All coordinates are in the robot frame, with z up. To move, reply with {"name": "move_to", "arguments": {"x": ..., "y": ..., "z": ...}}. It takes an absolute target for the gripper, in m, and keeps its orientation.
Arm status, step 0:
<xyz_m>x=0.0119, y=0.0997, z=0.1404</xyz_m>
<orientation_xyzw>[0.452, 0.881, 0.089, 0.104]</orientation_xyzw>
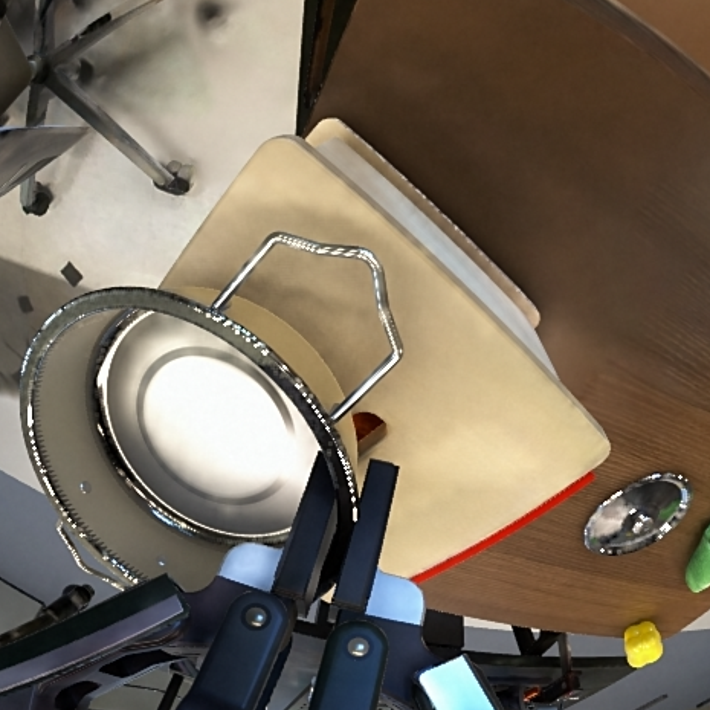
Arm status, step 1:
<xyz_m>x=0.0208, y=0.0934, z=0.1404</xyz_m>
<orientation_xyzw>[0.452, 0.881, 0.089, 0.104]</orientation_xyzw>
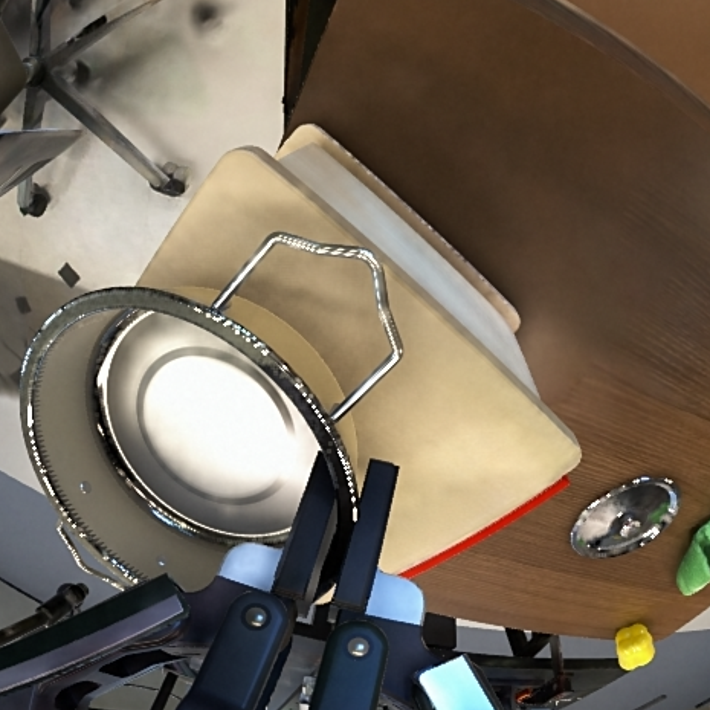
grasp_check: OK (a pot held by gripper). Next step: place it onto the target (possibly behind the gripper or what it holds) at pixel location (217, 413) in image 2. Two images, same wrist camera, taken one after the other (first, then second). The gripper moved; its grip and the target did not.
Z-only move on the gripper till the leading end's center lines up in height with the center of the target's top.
{"name": "move_to", "arguments": {"x": 0.0208, "y": 0.0934, "z": 0.1270}}
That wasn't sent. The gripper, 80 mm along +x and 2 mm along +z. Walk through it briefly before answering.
Now at x=0.0208, y=0.0934, z=0.1404
Move by x=0.0800, y=0.0000, z=0.0020
x: 0.0208 + 0.0800 = 0.1008
y: 0.0934 + 0.0000 = 0.0934
z: 0.1404 + 0.0020 = 0.1424
Final answer: {"name": "move_to", "arguments": {"x": 0.1008, "y": 0.0934, "z": 0.1424}}
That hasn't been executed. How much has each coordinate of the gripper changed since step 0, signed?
x=0.0089, y=-0.0063, z=0.0000
